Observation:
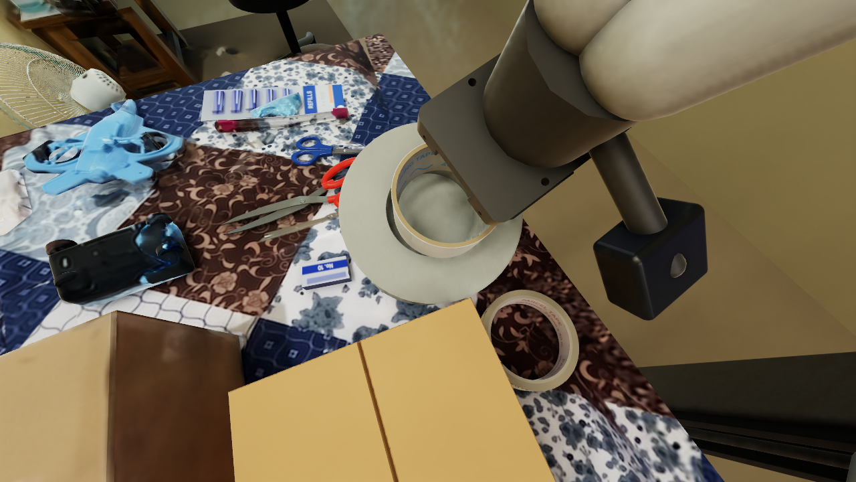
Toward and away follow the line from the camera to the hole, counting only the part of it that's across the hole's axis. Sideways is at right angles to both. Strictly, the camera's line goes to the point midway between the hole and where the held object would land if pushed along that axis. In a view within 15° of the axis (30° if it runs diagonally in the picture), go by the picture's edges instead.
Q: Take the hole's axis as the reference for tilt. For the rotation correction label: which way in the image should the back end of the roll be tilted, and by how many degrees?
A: Right, 4°

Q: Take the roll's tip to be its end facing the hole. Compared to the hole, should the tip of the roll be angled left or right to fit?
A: Left.

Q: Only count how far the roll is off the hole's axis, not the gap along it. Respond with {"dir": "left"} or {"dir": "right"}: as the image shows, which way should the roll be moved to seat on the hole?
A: {"dir": "left"}

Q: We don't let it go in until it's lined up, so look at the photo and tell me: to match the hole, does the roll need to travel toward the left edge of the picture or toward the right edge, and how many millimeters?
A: Toward the left edge, 7 mm

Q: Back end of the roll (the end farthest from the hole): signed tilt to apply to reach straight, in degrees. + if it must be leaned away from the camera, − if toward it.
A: -4°
